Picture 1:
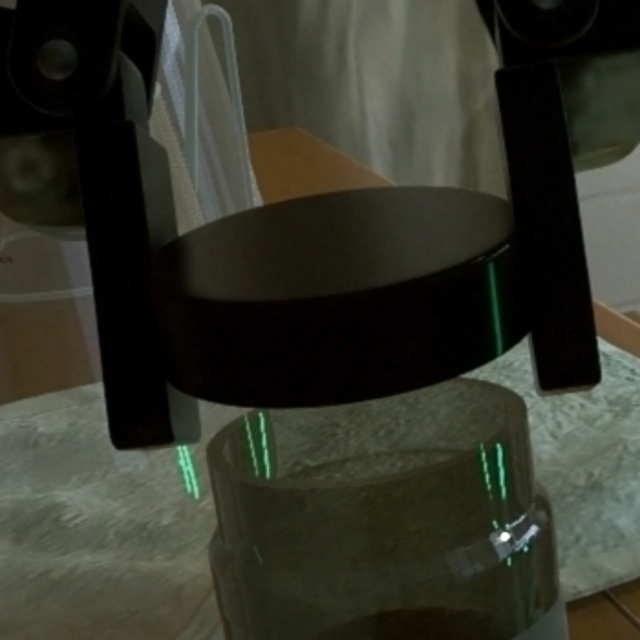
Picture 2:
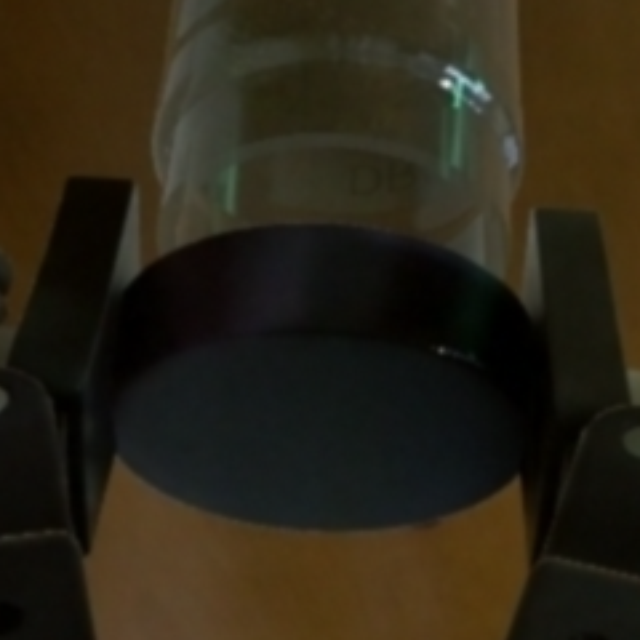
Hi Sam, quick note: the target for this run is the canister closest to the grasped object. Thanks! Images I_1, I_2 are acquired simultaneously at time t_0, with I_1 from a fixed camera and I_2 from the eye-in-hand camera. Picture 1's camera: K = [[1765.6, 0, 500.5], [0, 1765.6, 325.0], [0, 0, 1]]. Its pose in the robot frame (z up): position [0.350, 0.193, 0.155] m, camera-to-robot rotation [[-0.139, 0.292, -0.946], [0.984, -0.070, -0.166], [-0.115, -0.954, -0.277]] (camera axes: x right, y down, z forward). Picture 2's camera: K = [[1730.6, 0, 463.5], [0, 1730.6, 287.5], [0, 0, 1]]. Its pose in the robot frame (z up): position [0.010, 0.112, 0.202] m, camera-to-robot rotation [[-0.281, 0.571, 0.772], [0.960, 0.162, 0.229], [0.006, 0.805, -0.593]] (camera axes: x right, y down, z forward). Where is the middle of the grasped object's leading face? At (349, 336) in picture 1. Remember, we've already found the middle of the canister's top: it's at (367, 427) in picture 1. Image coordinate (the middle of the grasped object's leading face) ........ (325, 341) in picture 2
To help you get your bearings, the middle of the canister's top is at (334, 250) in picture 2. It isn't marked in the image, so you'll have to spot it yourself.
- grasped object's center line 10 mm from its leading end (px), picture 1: (337, 254)
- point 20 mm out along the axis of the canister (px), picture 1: (343, 265)
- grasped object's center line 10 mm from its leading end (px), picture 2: (321, 425)
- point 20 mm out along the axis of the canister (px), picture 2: (326, 405)
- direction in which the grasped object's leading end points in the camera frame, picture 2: [0.01, -0.84, 0.55]
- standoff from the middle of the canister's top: 12 mm
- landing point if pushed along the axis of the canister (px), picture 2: (330, 253)
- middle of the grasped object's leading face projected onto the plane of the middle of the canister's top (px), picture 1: (363, 429)

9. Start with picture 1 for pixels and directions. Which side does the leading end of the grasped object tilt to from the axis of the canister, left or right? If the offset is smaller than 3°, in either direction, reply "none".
none

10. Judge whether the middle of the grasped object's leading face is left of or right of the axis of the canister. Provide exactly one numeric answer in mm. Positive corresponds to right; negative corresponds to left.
0

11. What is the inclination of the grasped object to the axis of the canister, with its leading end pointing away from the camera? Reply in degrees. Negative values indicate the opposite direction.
3

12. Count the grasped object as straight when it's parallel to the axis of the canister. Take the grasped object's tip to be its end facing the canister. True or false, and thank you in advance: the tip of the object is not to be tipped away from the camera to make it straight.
True
